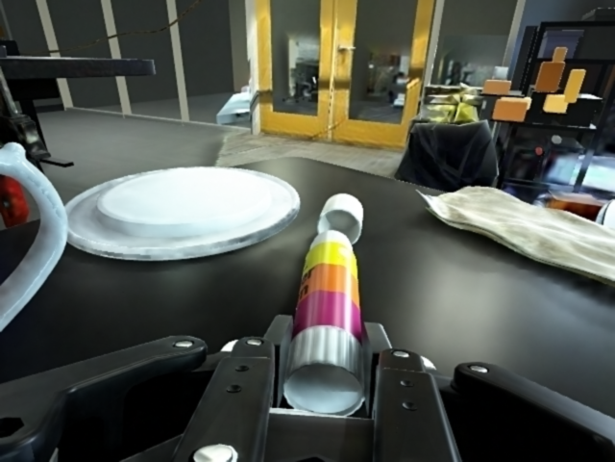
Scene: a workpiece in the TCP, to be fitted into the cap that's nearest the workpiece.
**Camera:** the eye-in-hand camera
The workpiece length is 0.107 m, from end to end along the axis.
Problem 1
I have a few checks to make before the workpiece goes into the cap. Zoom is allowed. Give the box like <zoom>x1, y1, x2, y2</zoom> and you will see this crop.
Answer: <zoom>220, 170, 420, 370</zoom>
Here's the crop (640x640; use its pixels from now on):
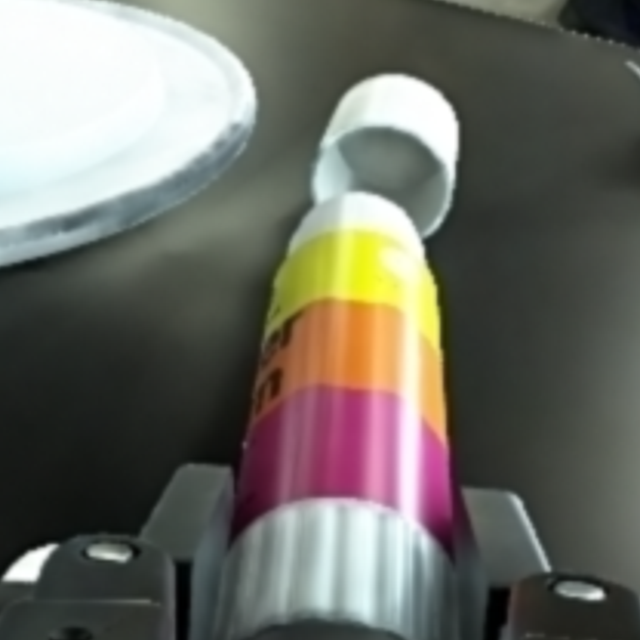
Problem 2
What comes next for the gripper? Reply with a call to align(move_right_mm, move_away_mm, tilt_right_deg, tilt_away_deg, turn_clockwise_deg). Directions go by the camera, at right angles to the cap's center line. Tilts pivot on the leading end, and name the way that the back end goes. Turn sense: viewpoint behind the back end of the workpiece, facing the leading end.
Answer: align(1.4, -1.9, -6, 1, 0)
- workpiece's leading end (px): (356, 246)
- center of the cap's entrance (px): (379, 187)
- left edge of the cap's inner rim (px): (316, 169)
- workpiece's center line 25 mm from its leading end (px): (353, 315)
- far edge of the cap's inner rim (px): (364, 243)
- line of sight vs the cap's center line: 26°
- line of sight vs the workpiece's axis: 29°
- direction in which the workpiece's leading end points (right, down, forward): [0.09, -0.44, 0.89]
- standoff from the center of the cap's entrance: 24 mm
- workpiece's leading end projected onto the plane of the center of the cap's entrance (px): (371, 193)
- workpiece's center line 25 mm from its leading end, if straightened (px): (338, 314)
